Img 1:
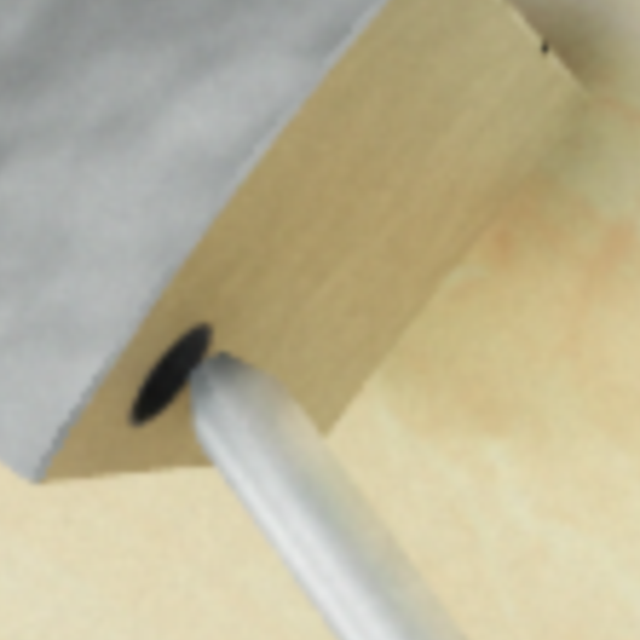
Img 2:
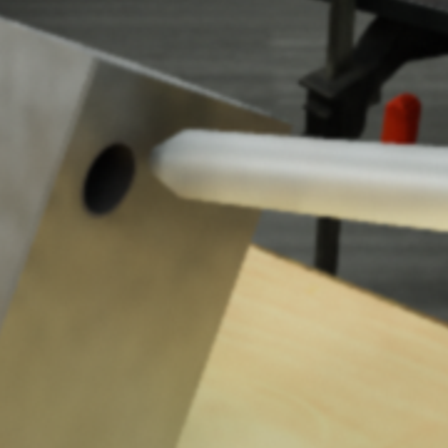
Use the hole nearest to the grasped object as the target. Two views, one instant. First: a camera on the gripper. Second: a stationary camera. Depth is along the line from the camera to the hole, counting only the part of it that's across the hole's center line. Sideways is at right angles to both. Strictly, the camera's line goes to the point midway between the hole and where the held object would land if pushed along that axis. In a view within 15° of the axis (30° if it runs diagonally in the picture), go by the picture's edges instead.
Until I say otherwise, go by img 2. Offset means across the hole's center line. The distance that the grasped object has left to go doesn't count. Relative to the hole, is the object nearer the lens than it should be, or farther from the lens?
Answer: Farther

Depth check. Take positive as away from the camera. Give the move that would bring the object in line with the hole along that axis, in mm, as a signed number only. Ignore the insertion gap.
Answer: -2.0

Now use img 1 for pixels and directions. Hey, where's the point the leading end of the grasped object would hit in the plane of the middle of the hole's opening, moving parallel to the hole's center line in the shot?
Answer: [173, 343]

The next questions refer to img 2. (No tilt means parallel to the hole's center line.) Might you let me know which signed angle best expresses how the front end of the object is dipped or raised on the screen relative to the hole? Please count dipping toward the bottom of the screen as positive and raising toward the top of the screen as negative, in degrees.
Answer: +11°

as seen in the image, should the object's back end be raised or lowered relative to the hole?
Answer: it should be lowered.

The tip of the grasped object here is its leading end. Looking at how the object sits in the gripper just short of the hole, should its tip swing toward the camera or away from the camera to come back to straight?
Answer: Its tip should swing 17° toward the camera.

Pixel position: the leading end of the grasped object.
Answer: [160, 160]

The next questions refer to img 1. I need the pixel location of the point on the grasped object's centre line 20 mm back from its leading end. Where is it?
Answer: [364, 594]

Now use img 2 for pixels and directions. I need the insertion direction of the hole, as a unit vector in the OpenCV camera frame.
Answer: [-0.78, -0.28, 0.56]

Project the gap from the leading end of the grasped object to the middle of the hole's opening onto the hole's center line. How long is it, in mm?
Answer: 3.2 mm

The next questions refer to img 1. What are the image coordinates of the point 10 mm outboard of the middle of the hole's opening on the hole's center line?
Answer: [283, 451]

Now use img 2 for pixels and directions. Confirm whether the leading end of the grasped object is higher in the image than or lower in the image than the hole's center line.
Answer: higher

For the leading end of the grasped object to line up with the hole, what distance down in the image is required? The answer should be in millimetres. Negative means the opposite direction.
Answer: 3.5

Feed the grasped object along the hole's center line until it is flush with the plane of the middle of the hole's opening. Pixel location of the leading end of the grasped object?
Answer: [134, 150]

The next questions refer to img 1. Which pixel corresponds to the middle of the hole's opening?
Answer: [171, 375]

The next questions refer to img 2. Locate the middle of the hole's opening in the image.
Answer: [109, 178]

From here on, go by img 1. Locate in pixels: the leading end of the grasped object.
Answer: [209, 367]

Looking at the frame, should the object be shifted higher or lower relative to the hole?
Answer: Lower

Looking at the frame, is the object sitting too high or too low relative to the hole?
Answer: Too high
